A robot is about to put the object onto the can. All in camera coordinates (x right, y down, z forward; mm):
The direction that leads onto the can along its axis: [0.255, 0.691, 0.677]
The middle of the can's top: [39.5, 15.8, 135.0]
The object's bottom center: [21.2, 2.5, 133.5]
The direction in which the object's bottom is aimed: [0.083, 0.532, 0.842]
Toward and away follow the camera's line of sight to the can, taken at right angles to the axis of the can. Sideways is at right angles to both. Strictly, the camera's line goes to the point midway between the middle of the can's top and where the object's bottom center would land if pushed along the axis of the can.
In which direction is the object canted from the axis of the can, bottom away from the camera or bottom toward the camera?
away
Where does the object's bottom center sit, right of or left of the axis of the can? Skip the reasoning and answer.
left
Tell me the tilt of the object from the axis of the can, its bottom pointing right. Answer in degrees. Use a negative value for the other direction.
-10
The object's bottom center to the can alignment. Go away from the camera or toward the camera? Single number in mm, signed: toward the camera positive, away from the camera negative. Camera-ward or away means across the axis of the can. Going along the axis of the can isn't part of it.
8
